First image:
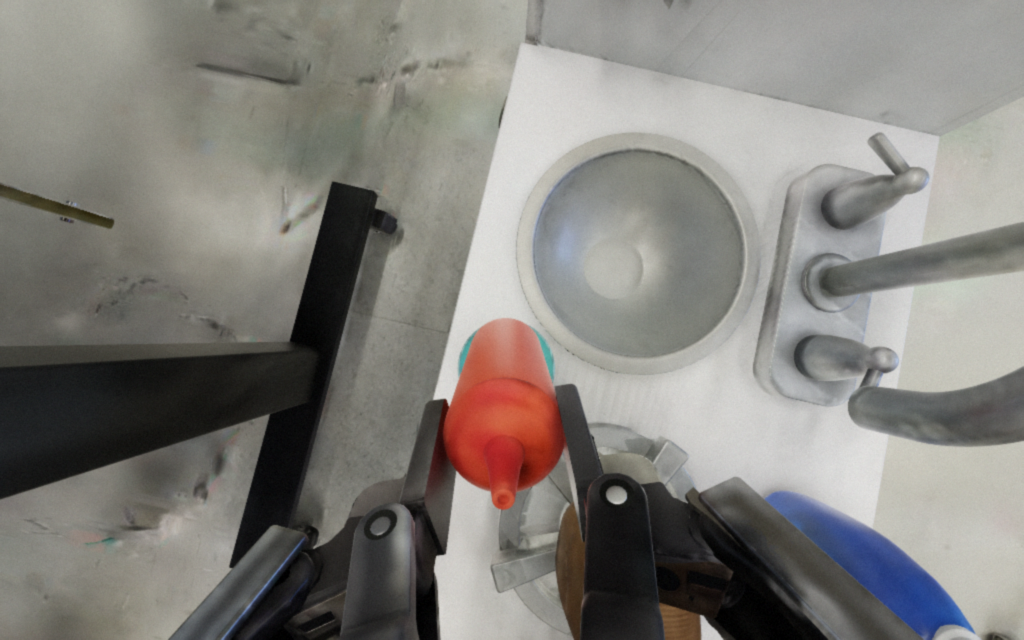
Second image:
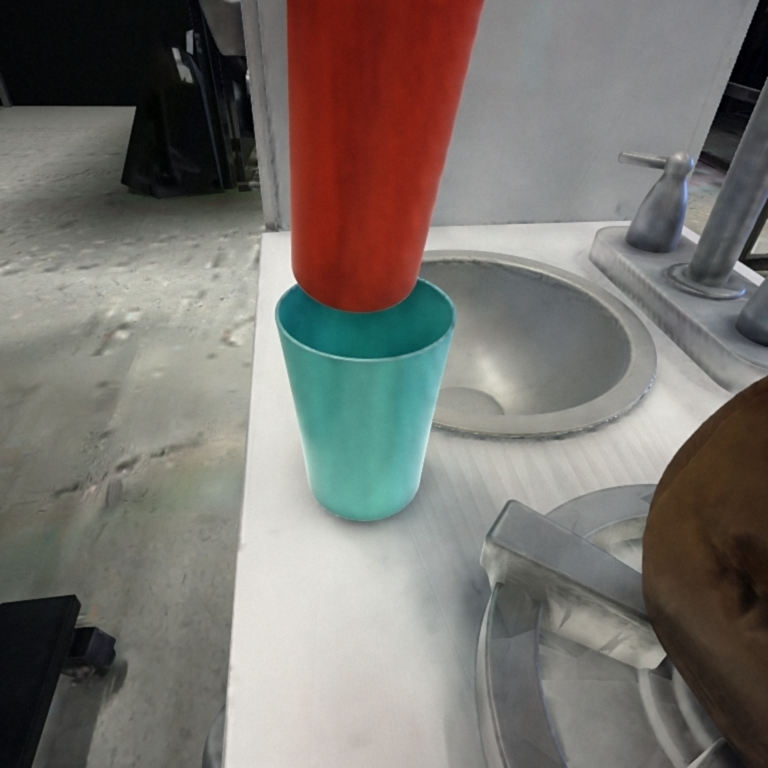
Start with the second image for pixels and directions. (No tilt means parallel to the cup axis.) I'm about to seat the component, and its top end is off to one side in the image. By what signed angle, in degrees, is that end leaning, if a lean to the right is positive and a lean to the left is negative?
5°
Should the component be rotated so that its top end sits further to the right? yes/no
no
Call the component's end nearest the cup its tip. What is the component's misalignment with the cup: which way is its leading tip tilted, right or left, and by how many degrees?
Left, 5 degrees
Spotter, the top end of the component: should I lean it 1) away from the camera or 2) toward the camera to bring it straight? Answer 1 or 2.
1
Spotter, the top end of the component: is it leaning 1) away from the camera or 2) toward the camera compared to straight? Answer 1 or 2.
2
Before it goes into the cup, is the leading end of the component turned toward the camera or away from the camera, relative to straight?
away
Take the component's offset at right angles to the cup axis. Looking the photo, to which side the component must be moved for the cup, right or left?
Right
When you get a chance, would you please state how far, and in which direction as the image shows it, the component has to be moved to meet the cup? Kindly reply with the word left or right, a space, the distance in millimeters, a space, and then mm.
right 3.2 mm
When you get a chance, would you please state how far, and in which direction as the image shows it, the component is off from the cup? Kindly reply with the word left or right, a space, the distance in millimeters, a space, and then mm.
left 3.2 mm
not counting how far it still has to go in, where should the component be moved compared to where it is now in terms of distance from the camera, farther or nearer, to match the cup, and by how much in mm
nearer, 7.9 mm
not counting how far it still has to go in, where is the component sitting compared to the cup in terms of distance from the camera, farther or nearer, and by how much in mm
farther, 7.9 mm
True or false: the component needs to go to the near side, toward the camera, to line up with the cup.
True
